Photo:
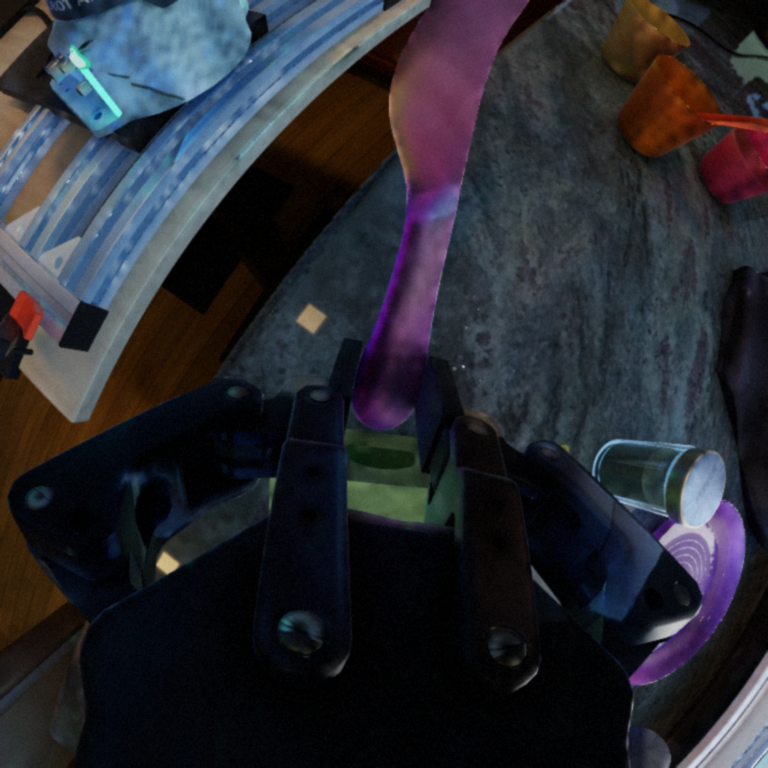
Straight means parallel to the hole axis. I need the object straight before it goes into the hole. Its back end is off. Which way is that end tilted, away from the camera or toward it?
Toward the camera.
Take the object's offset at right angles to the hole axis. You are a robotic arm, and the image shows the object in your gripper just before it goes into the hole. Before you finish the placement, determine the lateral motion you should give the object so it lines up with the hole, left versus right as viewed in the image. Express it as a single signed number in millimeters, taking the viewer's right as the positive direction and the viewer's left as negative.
+4 mm
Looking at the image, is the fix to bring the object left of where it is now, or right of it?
The fix is to bring it right.
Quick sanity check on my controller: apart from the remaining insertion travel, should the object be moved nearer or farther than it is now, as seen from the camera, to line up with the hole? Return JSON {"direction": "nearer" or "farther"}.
{"direction": "farther"}
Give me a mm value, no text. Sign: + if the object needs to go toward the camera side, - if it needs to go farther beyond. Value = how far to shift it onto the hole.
-2
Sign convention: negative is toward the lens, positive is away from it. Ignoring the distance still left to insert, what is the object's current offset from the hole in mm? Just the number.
-2
